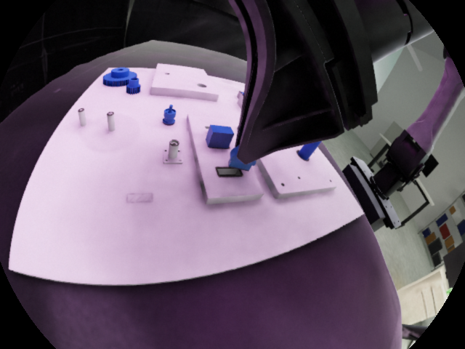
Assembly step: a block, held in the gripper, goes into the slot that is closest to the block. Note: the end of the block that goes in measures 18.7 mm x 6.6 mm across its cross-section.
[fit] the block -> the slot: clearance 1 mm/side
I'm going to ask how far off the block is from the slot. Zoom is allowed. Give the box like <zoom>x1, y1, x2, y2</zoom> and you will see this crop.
<zoom>180, 120, 280, 220</zoom>
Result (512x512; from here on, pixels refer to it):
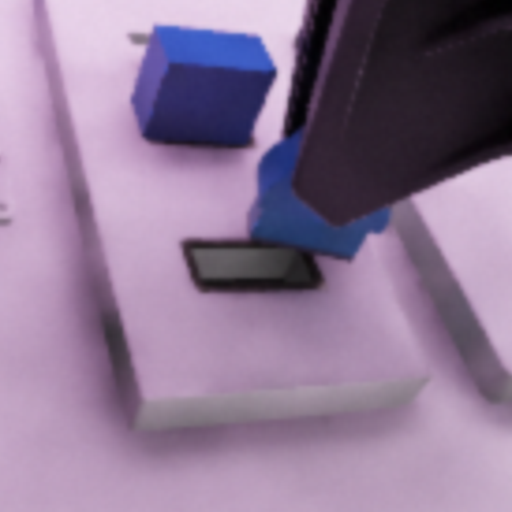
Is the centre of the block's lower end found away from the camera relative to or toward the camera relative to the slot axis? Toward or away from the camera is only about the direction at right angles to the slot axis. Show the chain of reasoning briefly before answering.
Bottom at (299, 237), slot at (254, 264)
Gap along the axis ≈ 3.0 mm
Pushed straight in, it lands at (293, 249)
Its miss has a component of 31.0 px away from the camera
Scale that way ≈ 3.91 px/mm
Offset = 31.0 / 3.91 = 7.9 mm
Answer: Away
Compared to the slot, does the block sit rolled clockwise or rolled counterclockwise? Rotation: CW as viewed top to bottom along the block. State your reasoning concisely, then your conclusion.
Across its bottom, its midline runs from (247, 226) to (350, 248)
Matched to the slot, that would run from (249, 237) to (346, 238)
So it's rolled about 15° clockwise
Answer: Clockwise
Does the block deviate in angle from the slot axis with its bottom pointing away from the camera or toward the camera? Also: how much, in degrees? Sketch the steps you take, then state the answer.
If it were straight, the block would be seen about 50° from end-on
It's seen about 49° from end-on
Its top leans 50 - 49 = 1° toward the camera, so its bottom points away from the camera
Answer: 1° away
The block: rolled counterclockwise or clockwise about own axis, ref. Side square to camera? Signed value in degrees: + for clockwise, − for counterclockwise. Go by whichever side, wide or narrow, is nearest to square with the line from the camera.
-23
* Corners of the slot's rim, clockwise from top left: (189, 245), (300, 245), (317, 283), (203, 285)
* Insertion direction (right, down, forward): [-0.33, 0.65, 0.68]
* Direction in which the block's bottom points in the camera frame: [-0.33, 0.64, 0.69]
